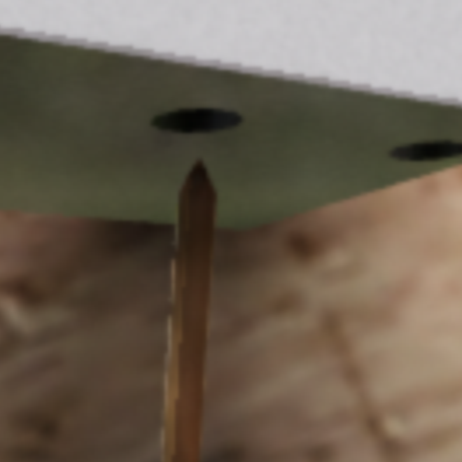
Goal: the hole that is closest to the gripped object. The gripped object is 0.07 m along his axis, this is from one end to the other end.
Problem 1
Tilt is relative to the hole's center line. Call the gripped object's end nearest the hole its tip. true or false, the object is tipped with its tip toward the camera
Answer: true
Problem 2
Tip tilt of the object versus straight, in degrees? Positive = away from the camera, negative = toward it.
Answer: -16°
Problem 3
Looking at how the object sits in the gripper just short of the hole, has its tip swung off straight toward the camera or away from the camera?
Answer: Its tip has swung 16° toward the camera.
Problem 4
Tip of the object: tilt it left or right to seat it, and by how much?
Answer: Left by 5°
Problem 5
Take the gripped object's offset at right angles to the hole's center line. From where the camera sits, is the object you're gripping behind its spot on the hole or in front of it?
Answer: Behind
